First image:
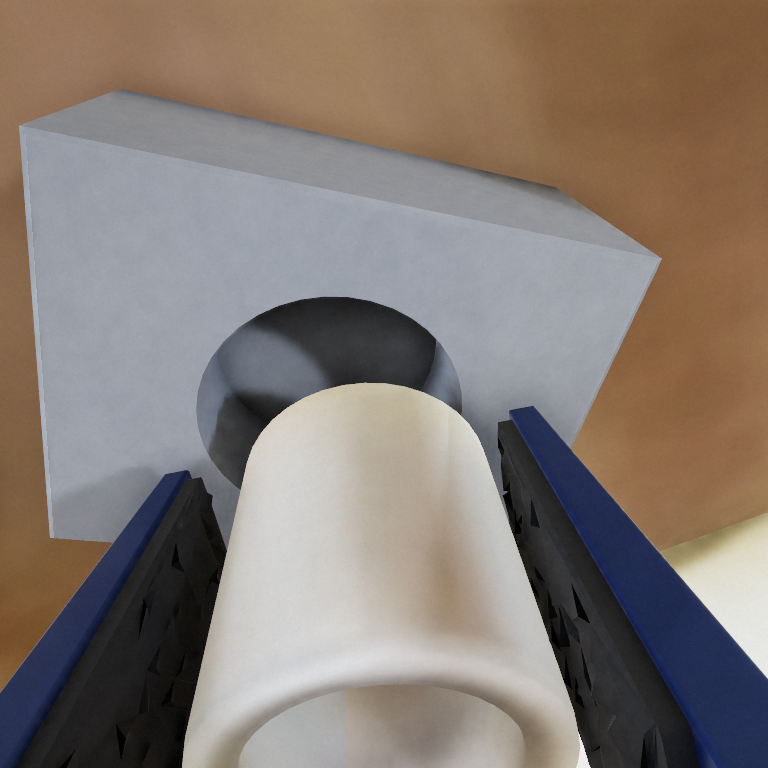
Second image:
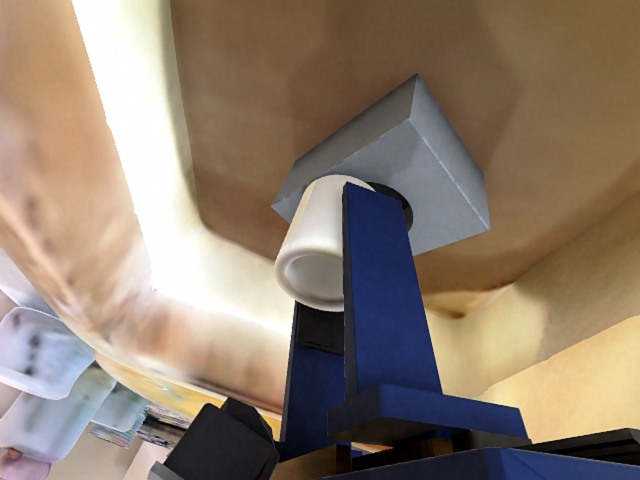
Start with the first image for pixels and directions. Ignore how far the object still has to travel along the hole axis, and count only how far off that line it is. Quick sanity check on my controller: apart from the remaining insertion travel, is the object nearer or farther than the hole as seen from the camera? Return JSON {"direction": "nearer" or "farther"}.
{"direction": "farther"}

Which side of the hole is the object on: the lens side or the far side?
the far side

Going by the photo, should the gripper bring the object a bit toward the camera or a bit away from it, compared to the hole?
A bit toward the camera, 13.8 mm.

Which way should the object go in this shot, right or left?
It should go left.

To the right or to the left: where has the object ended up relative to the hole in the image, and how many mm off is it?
To the right, 4.8 mm

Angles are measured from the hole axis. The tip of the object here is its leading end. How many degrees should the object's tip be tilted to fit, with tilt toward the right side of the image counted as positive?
-3°

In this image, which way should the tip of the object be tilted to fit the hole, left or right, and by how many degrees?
Left, 3 degrees

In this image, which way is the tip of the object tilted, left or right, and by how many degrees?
Right, 3 degrees
